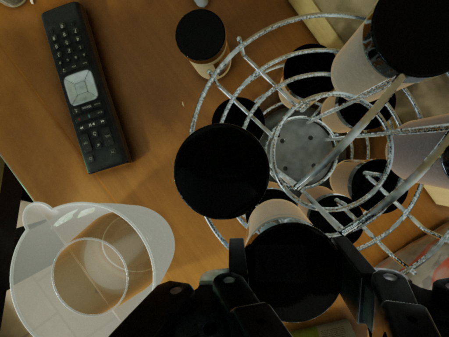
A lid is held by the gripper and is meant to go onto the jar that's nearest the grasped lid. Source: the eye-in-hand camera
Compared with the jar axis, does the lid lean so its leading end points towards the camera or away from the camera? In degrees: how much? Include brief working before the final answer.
If it were straight, the lid would be seen about 19° from end-on
It's seen about 18° from end-on
Its rear end leans 19 - 18 = 1° towards the camera, so its leading end points away from the camera
Answer: 1° away
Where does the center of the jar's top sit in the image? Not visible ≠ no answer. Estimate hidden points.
(286,258)
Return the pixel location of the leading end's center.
(288,264)
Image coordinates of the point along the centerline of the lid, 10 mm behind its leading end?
(291,271)
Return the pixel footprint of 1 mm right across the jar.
2.0
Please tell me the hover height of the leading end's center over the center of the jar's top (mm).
8.3
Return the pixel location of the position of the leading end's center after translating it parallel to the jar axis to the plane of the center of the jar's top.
(286,259)
